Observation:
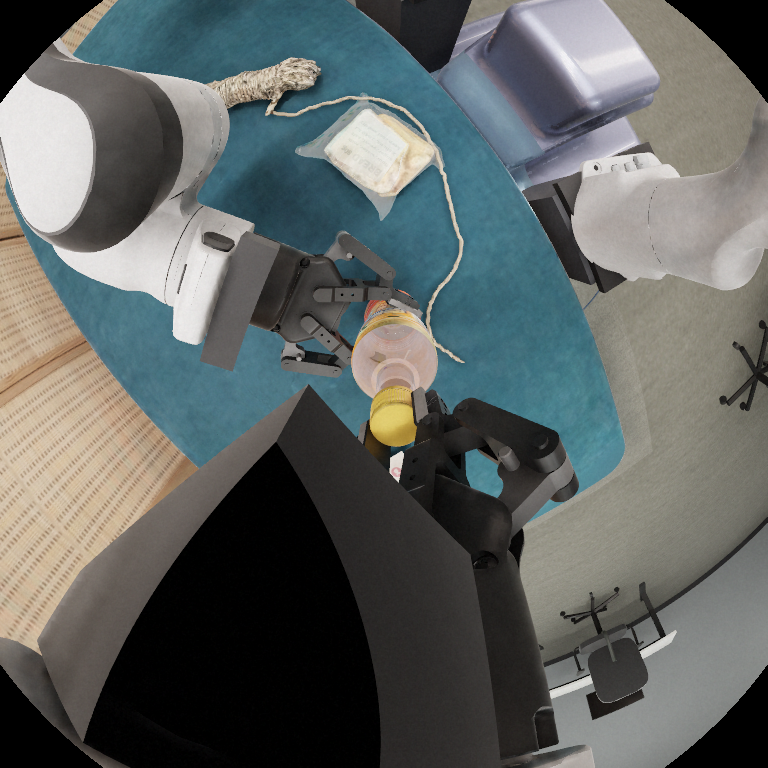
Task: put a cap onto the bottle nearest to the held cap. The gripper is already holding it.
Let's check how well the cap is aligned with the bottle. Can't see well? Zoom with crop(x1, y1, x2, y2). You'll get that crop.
crop(340, 340, 440, 440)
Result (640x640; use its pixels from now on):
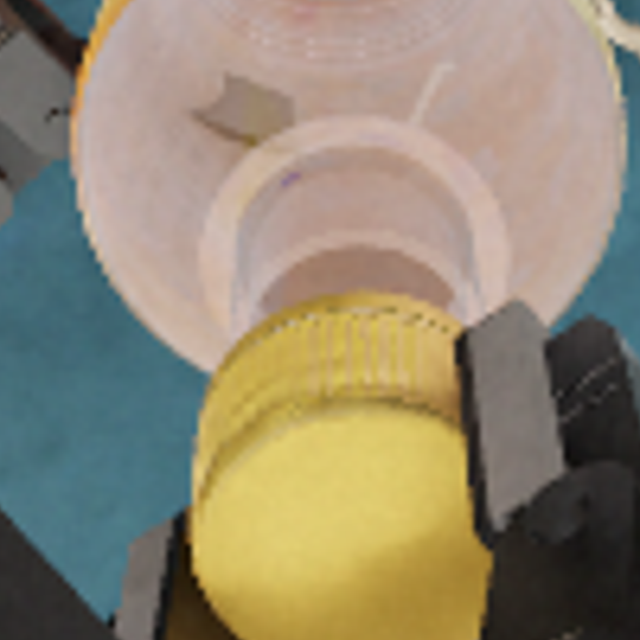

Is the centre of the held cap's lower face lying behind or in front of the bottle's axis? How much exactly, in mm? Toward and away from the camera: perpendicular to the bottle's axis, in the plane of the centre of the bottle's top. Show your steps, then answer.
Leading end at (360, 437), bottle at (358, 348)
Gap along the axis ≈ 7.3 mm
Pushed straight on, it lands at (359, 400)
Its miss has a component of 51.6 px away from the viewer
Scale that way ≈ 9.07 px/mm
Offset = 51.6 / 9.07 = 5.7 mm
So: behind, 5.7 mm

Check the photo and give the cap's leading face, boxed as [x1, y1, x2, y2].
[199, 291, 520, 573]

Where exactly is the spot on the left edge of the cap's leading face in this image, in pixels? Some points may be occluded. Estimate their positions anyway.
(199, 440)

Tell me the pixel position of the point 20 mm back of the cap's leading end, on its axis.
(361, 548)

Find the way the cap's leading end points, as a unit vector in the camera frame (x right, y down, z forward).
[0.03, -0.41, 0.91]

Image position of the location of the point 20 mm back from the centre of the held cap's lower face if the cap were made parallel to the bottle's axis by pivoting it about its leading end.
(362, 552)
